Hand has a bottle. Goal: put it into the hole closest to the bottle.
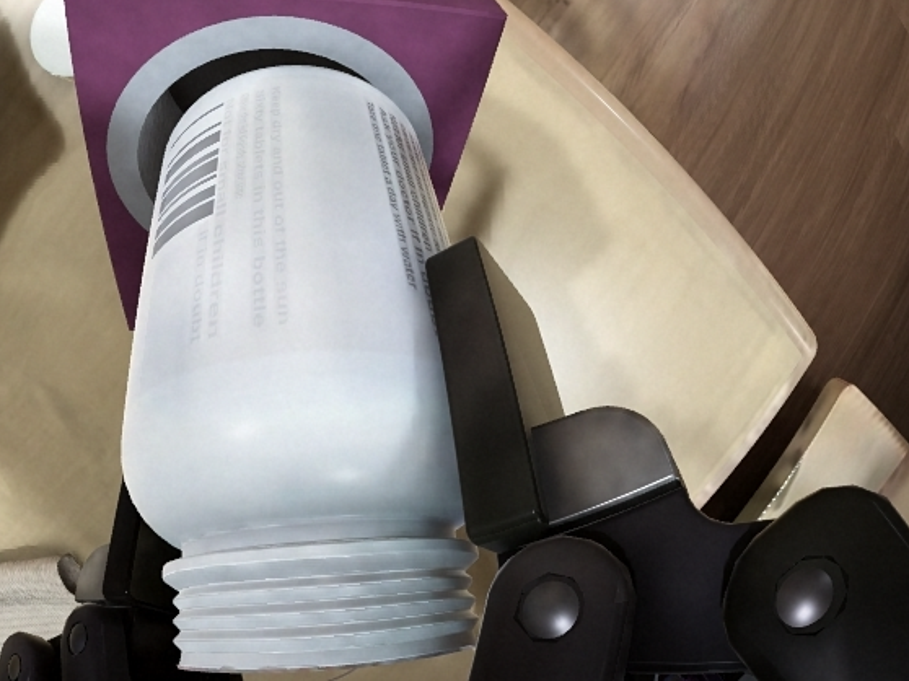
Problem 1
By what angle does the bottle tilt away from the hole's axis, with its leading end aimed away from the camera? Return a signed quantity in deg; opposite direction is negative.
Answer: -1

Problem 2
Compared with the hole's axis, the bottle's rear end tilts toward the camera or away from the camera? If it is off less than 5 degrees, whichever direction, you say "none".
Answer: none

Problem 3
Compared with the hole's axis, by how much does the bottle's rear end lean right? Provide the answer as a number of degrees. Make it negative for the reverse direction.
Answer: -1
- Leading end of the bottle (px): [292, 168]
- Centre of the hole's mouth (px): [270, 167]
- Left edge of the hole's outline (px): [140, 176]
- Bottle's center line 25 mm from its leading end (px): [298, 266]
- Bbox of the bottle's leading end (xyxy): [169, 62, 414, 248]
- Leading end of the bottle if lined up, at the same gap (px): [270, 169]
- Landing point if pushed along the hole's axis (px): [292, 166]
